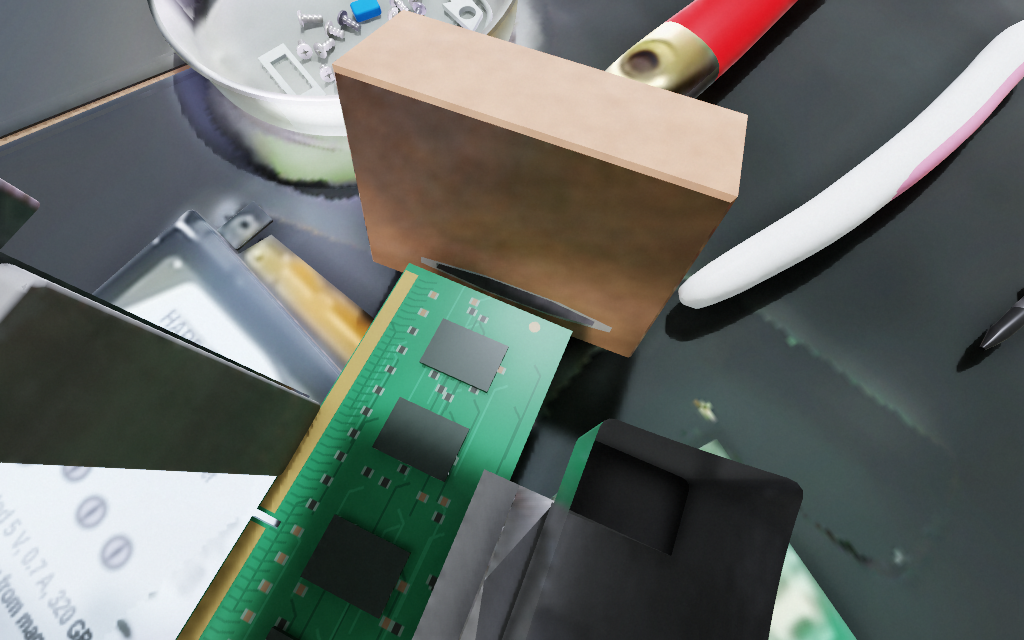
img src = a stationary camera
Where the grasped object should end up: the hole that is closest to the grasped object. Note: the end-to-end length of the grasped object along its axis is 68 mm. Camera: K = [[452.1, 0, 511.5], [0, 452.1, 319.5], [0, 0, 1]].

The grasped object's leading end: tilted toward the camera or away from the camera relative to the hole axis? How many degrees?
12.4° toward
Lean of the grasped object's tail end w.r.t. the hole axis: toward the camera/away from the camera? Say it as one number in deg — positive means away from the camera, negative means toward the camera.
+12.4
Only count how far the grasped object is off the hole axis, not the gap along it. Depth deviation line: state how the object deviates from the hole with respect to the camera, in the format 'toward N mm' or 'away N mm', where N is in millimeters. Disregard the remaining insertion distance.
toward 4.2 mm
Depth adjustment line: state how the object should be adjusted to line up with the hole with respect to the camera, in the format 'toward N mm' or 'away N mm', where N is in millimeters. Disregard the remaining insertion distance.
away 4.2 mm
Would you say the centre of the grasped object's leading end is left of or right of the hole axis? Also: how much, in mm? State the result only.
3.6 mm left
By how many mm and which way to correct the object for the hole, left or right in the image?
3.6 mm right
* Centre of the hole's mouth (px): (513, 294)
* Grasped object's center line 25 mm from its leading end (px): (416, 436)
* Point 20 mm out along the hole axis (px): (469, 384)
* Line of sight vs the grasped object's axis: 67.1°
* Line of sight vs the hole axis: 53.0°
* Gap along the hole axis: 6.1 mm
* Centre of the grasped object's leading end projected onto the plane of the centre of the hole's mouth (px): (502, 272)
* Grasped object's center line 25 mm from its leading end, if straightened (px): (419, 429)
